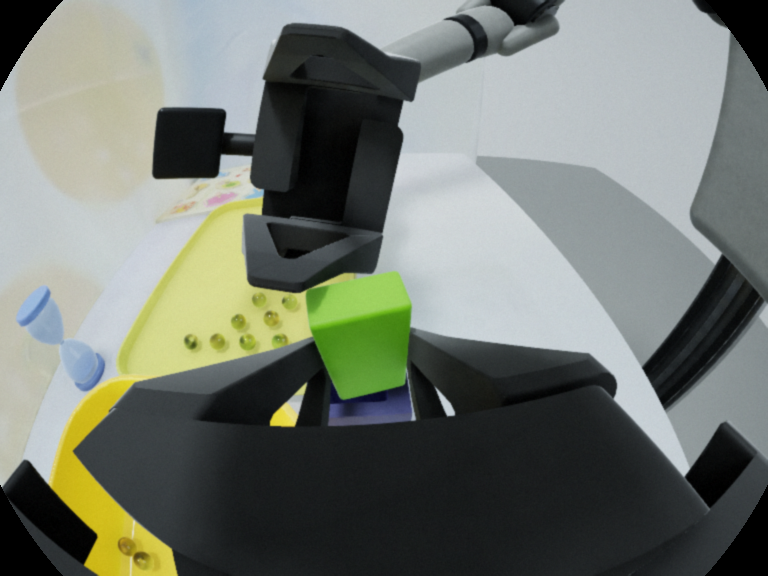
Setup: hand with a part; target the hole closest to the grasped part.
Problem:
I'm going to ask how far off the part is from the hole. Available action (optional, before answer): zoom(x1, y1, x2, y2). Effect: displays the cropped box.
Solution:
zoom(280, 190, 520, 430)
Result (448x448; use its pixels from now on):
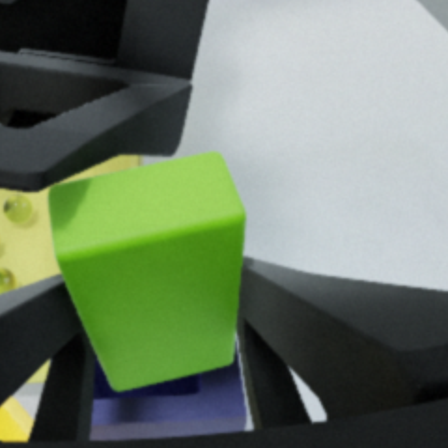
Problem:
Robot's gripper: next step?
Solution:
Swing the part's top 7° farther from the camera, pivoting on its lower end. Turn it 10° clockwise, as seen from its top. Shift the part 7.6 mm left and 2.5 mm farther from the camera. Then guide it straight in.
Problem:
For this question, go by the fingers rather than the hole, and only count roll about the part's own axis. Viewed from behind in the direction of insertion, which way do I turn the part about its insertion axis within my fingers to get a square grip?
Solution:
Clockwise
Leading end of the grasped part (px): (167, 353)
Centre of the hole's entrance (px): (138, 368)
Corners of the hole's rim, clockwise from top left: (79, 343), (197, 336), (202, 393), (76, 399)
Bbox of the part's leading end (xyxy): [102, 312, 235, 395]
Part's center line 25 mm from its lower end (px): (159, 303)
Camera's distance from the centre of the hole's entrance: 14.3 cm
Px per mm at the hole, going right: 4.0
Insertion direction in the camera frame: [0.02, 0.74, 0.67]
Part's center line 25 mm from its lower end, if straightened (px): (160, 290)
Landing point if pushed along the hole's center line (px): (169, 372)
